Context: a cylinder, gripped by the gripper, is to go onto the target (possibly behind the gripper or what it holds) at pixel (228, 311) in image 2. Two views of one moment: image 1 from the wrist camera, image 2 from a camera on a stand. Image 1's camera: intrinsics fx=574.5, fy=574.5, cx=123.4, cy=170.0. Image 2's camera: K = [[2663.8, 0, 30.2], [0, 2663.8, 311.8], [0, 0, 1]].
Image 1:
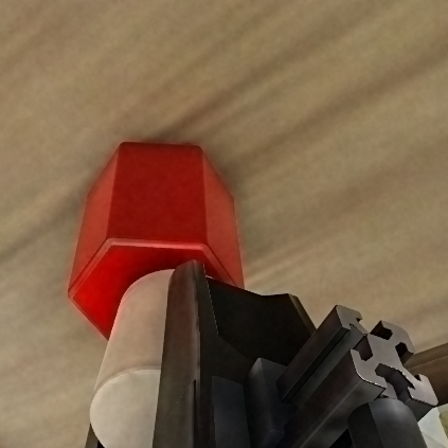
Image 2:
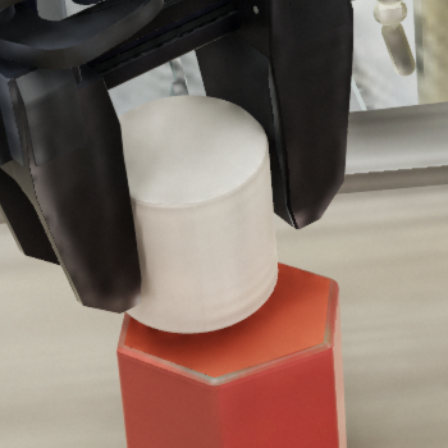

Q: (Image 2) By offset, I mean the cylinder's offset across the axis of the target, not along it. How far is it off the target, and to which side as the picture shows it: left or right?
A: 5 mm to the left
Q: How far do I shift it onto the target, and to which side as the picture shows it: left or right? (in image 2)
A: 5 mm to the right
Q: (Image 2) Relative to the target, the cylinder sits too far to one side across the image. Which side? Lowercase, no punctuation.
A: left
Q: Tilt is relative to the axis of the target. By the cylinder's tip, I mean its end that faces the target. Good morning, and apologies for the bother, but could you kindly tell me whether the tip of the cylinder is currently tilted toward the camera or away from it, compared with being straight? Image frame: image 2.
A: Away
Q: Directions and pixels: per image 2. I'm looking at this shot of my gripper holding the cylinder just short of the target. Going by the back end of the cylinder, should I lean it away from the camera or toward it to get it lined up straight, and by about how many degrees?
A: Away from the camera, 11°
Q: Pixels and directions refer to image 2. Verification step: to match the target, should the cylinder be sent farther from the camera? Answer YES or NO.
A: NO
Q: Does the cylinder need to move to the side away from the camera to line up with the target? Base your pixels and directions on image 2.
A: No
